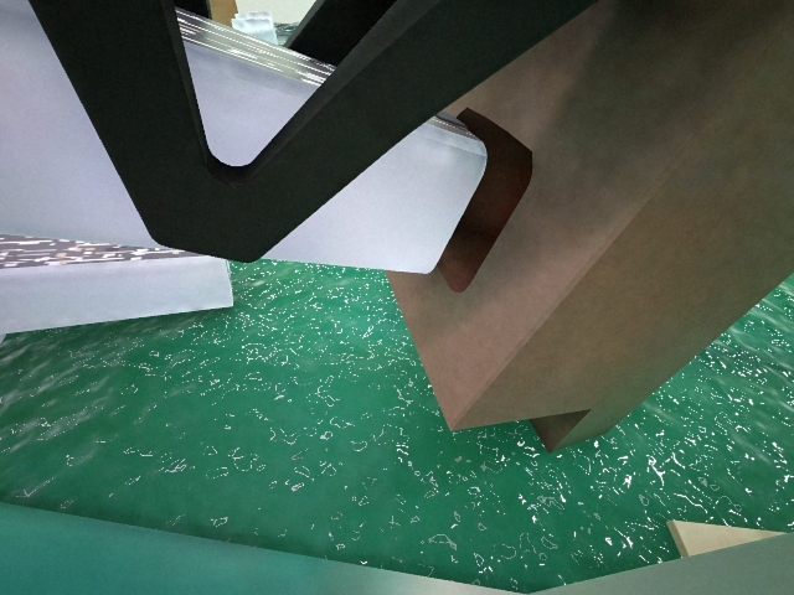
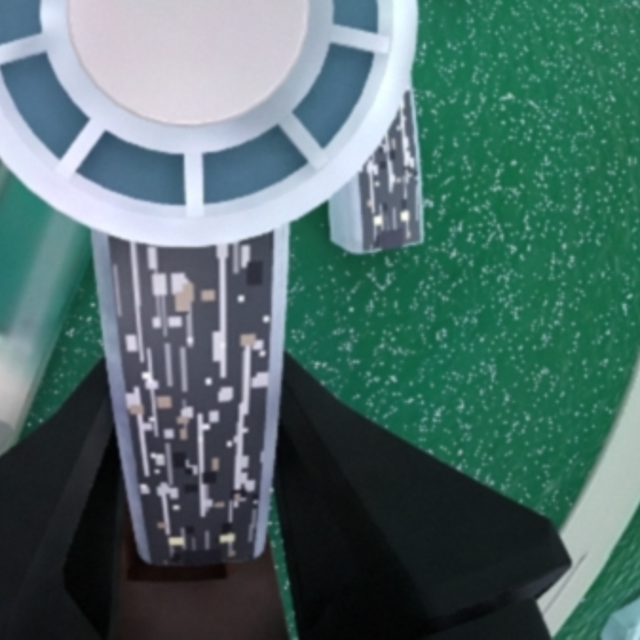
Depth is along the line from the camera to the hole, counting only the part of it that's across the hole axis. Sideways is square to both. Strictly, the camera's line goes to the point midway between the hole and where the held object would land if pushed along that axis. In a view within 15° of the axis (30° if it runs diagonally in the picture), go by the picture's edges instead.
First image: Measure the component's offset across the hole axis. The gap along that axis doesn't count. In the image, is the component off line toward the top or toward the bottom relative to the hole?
Toward the top
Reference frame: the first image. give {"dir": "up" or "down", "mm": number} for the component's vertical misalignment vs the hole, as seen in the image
{"dir": "up", "mm": 1}
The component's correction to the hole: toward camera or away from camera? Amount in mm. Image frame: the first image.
Toward camera, 7 mm.
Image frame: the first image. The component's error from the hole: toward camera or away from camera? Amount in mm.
Away from camera, 7 mm.
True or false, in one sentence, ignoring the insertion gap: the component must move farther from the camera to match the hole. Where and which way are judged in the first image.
False, it must not move farther from the camera.
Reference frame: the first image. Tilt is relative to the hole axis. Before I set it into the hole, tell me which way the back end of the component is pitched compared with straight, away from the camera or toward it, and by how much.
Toward the camera by 2.0°
